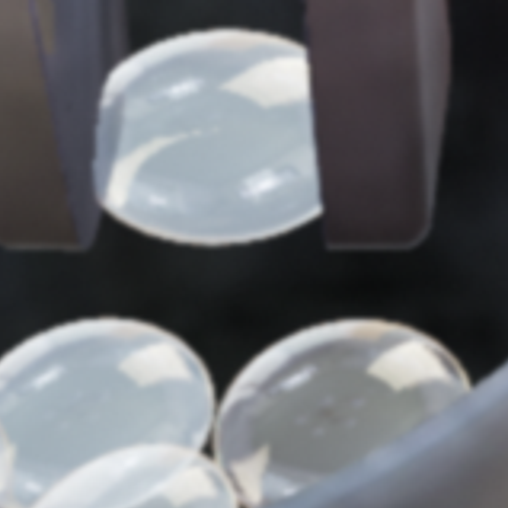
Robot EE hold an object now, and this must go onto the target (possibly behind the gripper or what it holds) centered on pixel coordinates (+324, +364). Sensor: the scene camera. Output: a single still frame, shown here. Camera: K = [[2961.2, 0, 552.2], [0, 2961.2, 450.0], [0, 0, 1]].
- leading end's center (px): [226, 180]
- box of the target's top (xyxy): [246, 313, 401, 417]
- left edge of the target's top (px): [246, 389]
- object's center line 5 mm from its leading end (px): [219, 118]
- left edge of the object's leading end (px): [93, 202]
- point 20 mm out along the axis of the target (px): [252, 135]
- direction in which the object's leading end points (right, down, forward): [0.02, 0.77, 0.64]
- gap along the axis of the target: 17 mm
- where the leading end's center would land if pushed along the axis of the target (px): [290, 377]
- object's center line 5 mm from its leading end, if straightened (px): [206, 119]

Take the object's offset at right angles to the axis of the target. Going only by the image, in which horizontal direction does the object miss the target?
Leftward

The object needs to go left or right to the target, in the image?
Right

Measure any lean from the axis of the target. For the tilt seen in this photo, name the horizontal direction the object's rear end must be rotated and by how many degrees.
Left, 10°
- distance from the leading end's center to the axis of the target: 3 mm
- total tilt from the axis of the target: 10°
